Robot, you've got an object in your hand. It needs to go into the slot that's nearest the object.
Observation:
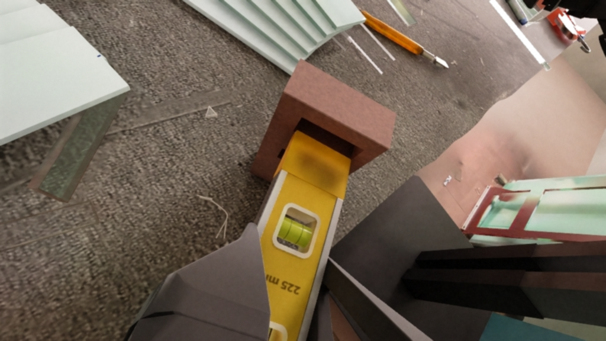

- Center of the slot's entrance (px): (327, 140)
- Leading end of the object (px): (322, 147)
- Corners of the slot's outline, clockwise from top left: (301, 117), (364, 150), (350, 160), (293, 131)
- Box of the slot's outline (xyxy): [293, 117, 364, 160]
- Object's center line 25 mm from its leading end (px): (310, 181)
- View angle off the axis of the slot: 54.0°
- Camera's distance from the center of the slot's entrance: 14.6 cm
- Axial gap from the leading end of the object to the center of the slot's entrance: 1.4 mm
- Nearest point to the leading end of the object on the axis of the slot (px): (327, 142)
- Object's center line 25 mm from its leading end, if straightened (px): (310, 181)
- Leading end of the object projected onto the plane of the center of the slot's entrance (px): (322, 145)
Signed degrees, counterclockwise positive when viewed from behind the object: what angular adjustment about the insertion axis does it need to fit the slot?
+2.4
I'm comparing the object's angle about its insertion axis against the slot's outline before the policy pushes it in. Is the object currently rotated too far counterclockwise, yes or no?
No.
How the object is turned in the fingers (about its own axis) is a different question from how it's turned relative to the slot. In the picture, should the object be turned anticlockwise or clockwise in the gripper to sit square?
clockwise
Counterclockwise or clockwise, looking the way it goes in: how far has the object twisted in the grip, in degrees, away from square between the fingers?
counterclockwise, 2.4 degrees
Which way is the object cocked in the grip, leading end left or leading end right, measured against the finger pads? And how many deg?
0.3° right
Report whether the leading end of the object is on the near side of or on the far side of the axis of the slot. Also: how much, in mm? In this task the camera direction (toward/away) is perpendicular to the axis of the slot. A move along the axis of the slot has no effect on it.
7.1 mm to the far side
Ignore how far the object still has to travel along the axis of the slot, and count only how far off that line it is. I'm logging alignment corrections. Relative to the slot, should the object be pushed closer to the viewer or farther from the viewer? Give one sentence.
It should be pushed closer to the viewer.
